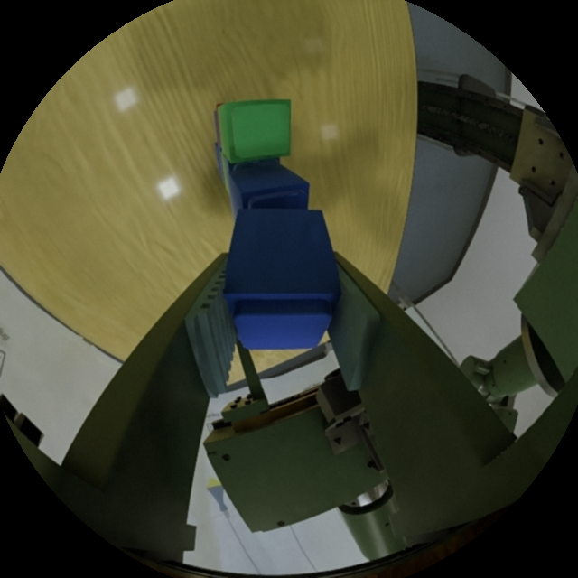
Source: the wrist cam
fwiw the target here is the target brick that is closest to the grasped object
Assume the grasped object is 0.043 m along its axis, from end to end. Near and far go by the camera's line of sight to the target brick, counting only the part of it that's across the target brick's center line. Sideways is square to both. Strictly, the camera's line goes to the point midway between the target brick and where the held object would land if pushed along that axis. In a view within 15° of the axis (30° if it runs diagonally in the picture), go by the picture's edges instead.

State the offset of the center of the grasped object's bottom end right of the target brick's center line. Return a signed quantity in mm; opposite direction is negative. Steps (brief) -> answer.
Leading end at x=279, y=239, target brick at x=281, y=222
Gap along the axis ≈ 9.5 mm
Pushed straight on, it lands at x=271, y=228
Its miss has a component of 11.0 px left
Scale that way ≈ 2.18 px/mm
Offset = 11.0 / 2.18 = 5.0 mm
Final answer: -5.0
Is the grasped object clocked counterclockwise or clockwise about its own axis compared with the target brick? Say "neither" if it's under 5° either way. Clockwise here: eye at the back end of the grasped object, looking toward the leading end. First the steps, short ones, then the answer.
Across its leading end, its midline runs from x=241, y=239 to x=316, y=240
Matched to the target brick, that would run from x=241, y=240 to x=316, y=239
So it's rolled about 2° clockwise
Final answer: neither
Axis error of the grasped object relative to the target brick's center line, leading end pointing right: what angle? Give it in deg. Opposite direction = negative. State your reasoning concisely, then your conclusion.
Leading end at x=279, y=239
30 mm back along its center line: x=280, y=299
If it were straight, that would be at x=310, y=287
The difference has a component of 31.0 px left
At about 2.98 px/mm, that's 31.0 / 2.98 = 10.4 mm
Its back end leans asin(10.4 / 30) = 20° that way, so its leading end points right
Final answer: 20
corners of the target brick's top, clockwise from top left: x=249, y=201, x=309, y=192, x=306, y=240, x=255, y=252
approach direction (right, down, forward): [-0.38, -0.69, 0.62]
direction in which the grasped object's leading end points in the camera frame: [-0.05, -0.82, 0.58]
